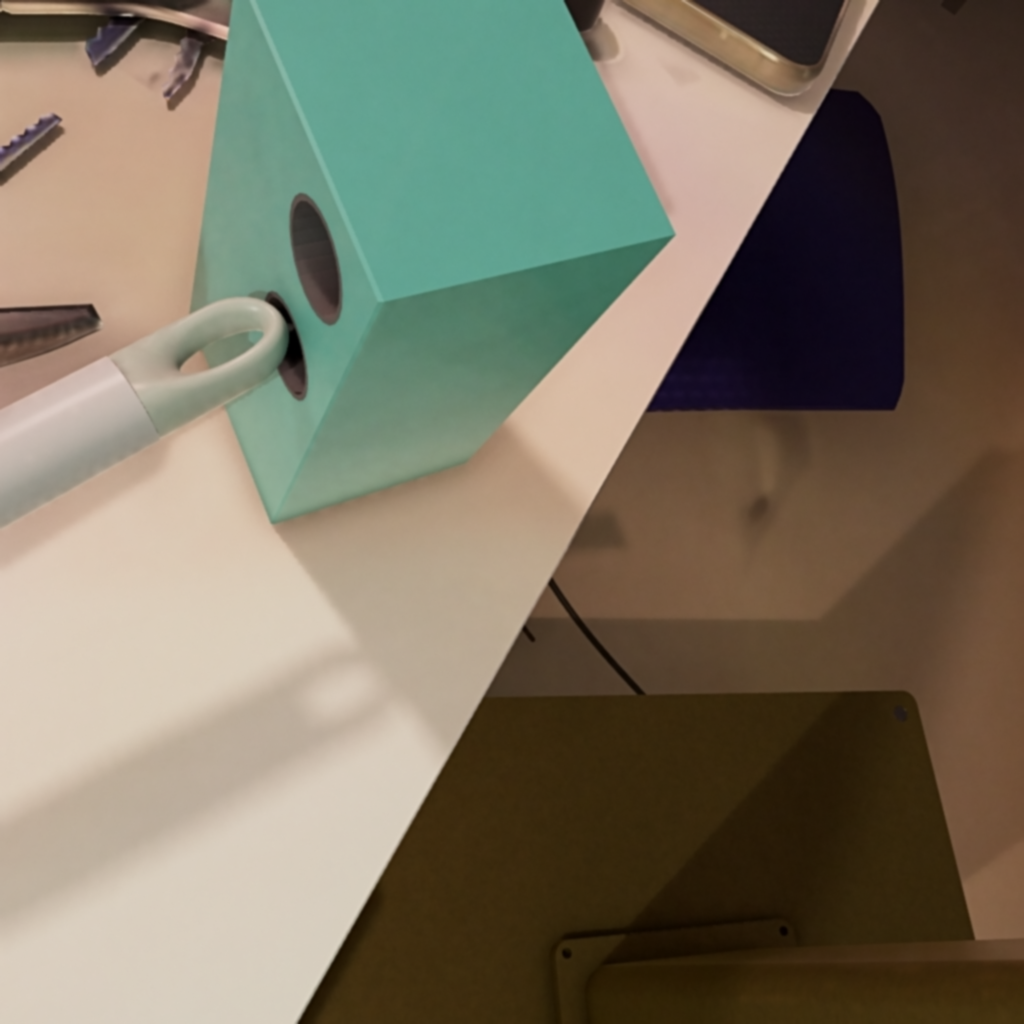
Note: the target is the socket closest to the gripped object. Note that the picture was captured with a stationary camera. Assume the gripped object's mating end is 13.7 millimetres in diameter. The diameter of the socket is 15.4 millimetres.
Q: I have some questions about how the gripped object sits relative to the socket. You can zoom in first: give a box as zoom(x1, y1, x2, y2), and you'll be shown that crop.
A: zoom(0, 60, 440, 500)
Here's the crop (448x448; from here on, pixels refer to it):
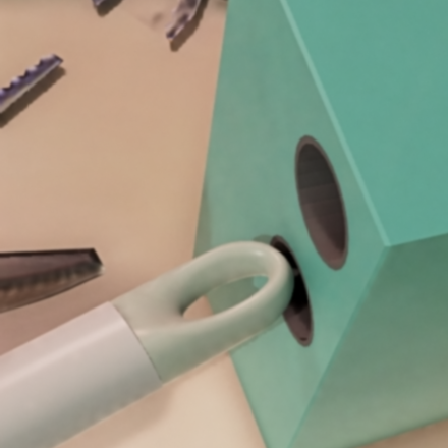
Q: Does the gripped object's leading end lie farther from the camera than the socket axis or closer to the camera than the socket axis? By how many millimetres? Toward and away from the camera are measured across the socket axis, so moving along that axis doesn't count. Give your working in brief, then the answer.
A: Leading end at [287, 263], socket at [290, 291]
Gap along the axis ≈ 0.8 mm
Pushed straight in, it lands at [292, 262]
Its miss has a component of 9.7 px closer to the camera
Scale that way ≈ 1.93 px/mm
Offset = 9.7 / 1.93 = 5.0 mm
=> Closer, 5.0 mm
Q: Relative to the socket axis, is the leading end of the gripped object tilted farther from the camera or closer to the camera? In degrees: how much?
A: Closer, 1 deg
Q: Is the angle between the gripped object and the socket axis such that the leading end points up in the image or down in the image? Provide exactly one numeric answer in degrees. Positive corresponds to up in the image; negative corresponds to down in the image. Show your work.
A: Leading end at [287, 263]
30 mm back along its center line: [99, 363]
If it were straight, that would be at [75, 311]
The difference has a component of 56.6 px down in the image
At about 7.58 px/mm, that's 56.6 / 7.58 = 7.5 mm
Its rear end leans asin(7.5 / 30) = 14° that way, so its leading end points up in the image
=> 14
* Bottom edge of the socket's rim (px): [304, 341]
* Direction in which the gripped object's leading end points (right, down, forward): [0.77, -0.52, 0.35]
